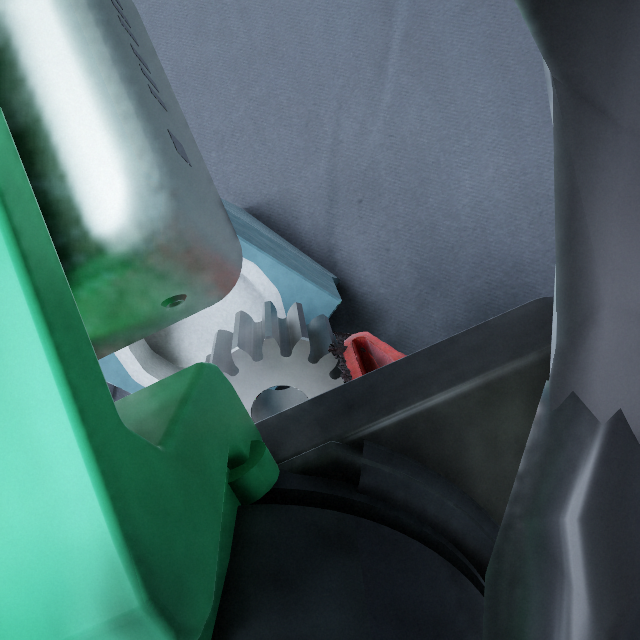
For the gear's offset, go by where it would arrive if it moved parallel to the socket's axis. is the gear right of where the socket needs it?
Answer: yes

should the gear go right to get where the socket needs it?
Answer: no

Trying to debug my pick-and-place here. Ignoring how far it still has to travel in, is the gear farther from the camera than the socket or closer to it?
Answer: Farther

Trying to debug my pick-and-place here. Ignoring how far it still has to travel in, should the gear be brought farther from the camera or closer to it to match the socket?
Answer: Closer
